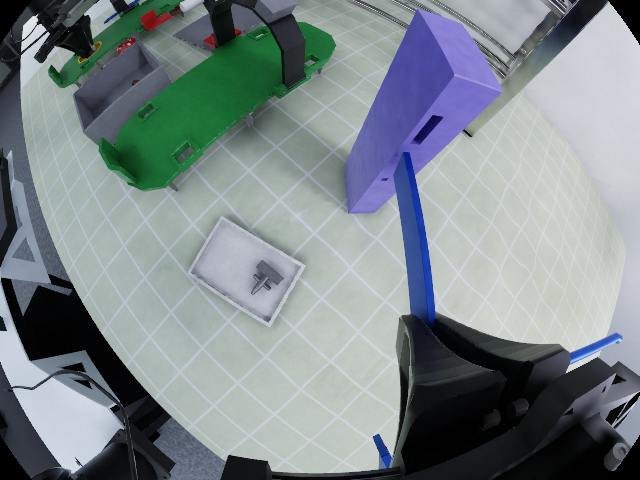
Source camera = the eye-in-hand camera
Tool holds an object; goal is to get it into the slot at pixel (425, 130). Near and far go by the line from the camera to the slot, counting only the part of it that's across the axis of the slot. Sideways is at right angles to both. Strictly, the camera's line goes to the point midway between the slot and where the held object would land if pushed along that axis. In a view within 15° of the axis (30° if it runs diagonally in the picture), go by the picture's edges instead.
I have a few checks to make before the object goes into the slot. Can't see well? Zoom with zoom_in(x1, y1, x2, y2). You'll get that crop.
zoom_in(260, 30, 550, 320)
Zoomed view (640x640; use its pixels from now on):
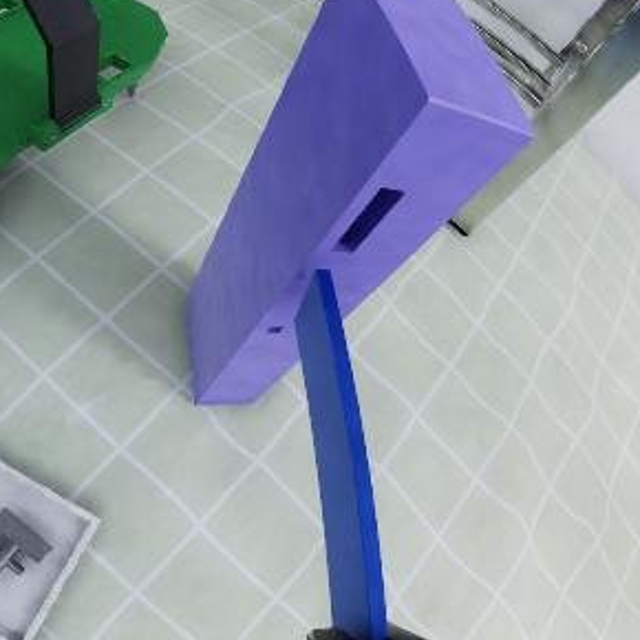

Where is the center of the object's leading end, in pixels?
(310, 296)

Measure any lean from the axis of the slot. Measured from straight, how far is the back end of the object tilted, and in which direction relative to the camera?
7°, toward the camera

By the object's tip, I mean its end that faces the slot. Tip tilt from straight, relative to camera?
7° away from the camera.

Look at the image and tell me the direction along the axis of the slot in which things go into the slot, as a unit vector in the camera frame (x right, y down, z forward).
[-0.06, -0.98, 0.19]

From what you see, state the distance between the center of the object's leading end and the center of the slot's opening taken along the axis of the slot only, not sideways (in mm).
4.2 mm

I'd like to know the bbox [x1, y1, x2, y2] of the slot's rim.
[330, 187, 406, 253]

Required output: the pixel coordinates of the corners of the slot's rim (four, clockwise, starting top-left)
(381, 187), (406, 192), (352, 253), (330, 250)

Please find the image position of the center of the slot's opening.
(366, 222)

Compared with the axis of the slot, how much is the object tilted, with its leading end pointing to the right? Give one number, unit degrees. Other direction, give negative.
-1

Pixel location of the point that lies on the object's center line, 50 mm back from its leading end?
(342, 481)

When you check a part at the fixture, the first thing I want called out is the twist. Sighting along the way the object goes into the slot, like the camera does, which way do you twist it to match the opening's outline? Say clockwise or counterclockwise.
clockwise

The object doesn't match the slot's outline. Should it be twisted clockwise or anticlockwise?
clockwise

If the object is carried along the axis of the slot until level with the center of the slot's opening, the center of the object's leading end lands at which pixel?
(308, 282)

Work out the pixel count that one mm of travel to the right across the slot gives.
4.3

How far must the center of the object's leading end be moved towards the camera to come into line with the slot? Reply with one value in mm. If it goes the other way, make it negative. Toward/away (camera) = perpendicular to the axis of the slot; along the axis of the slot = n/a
23.6

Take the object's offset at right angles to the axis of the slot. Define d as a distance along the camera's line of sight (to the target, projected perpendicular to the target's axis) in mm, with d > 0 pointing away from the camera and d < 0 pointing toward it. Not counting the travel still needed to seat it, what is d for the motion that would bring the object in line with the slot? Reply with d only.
-23.6
